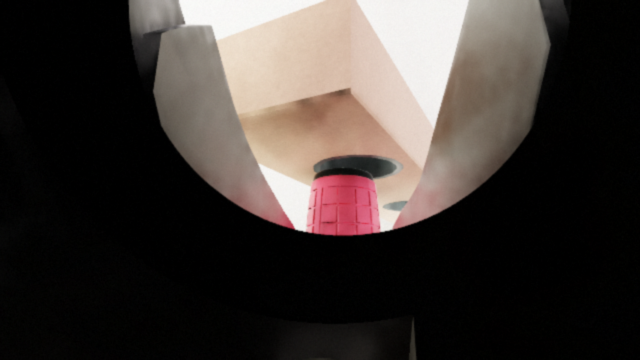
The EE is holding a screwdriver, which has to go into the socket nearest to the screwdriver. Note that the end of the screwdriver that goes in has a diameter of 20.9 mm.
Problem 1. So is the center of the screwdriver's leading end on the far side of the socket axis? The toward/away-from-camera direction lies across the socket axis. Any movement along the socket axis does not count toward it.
Yes
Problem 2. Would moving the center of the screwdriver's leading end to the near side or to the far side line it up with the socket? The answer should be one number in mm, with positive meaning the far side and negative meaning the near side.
-3.0
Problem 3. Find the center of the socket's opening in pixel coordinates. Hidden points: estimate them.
[357, 169]
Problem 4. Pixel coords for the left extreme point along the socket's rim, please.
[319, 169]
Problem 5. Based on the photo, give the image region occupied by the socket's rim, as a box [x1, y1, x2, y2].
[319, 157, 396, 178]
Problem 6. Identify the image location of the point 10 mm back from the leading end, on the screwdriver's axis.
[343, 205]
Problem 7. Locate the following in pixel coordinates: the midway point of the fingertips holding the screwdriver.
[343, 241]
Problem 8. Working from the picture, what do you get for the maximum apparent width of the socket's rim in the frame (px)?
77
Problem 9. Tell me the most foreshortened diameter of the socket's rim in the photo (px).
22
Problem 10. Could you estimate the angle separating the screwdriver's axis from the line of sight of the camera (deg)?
73
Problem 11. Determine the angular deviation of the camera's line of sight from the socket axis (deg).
73
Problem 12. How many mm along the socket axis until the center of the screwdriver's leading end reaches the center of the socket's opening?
0.2 mm
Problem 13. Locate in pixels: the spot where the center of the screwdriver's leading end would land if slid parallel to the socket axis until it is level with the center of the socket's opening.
[343, 171]
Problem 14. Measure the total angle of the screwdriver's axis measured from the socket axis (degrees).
1
